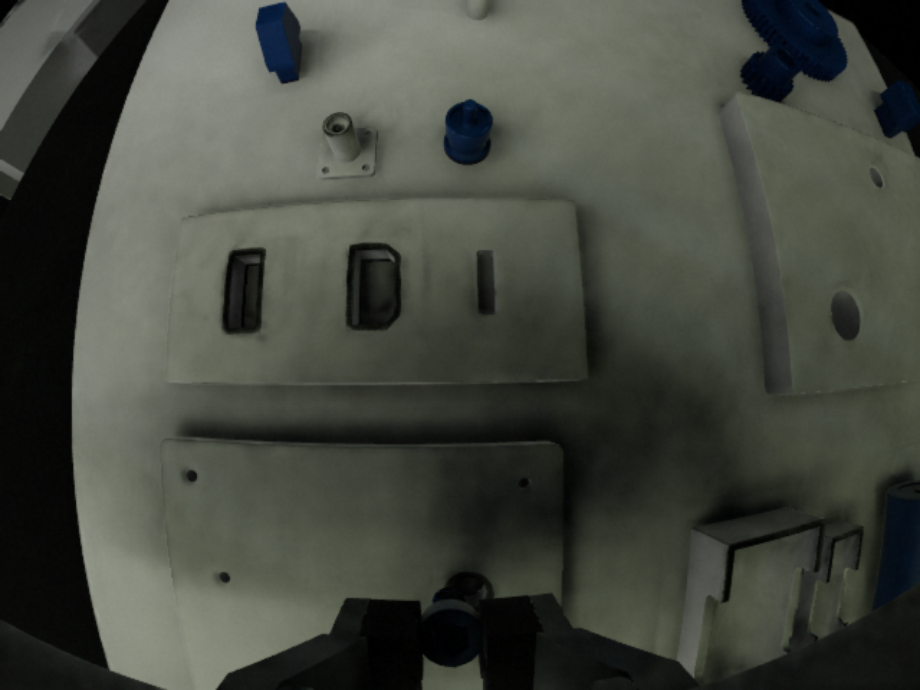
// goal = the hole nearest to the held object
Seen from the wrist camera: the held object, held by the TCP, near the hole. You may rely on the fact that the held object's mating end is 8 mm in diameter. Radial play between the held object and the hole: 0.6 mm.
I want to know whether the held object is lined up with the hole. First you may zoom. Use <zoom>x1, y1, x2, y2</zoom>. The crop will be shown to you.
<zoom>340, 530, 490, 680</zoom>
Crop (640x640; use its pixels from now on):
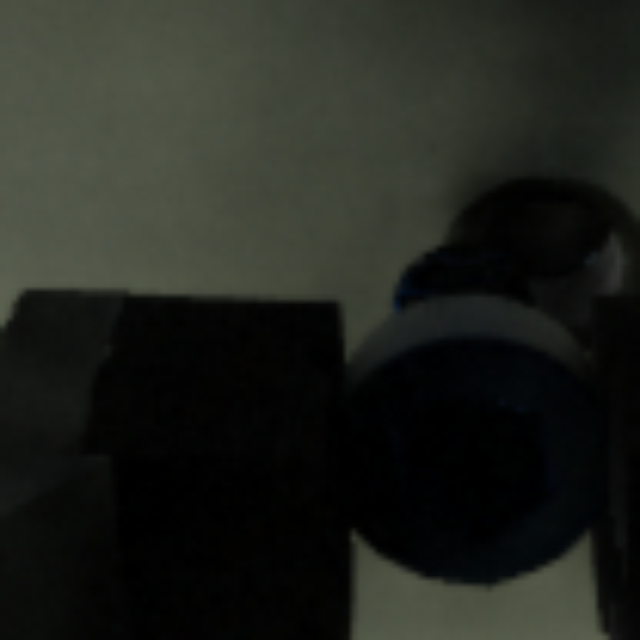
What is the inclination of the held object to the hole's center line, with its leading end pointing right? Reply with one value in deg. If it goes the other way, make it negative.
-1
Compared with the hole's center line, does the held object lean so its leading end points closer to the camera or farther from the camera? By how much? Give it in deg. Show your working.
If it were straight, the held object would be seen about 25° from end-on
It's seen about 15° from end-on
Its back end leans 25 - 15 = 10° closer to the camera, so its leading end points farther from the camera
Answer: Farther, 10°
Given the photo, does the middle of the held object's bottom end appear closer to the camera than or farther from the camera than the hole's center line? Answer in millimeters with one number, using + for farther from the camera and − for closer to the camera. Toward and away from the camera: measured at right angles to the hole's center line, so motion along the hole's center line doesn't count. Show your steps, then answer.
Leading end at [462, 305], hole at [547, 270]
Gap along the axis ≈ 5.8 mm
Pushed straight in, it lands at [462, 266]
Its miss has a component of 8.6 px closer to the camera
Scale that way ≈ 14.46 px/mm
Offset = 8.6 / 14.46 = 0.6 mm
Answer: -0.6
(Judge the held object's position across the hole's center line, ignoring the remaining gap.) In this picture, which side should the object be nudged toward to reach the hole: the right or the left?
It should be nudged toward the right.
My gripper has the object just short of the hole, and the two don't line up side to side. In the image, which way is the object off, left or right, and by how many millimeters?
Left, 5.1 mm
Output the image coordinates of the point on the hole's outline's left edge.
[469, 274]
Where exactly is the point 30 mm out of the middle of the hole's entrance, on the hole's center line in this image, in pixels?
[576, 520]
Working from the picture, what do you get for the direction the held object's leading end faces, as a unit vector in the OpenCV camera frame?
[-0.04, 0.29, 0.96]
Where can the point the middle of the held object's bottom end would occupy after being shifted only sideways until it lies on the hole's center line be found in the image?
[552, 309]
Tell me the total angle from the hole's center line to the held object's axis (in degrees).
10°
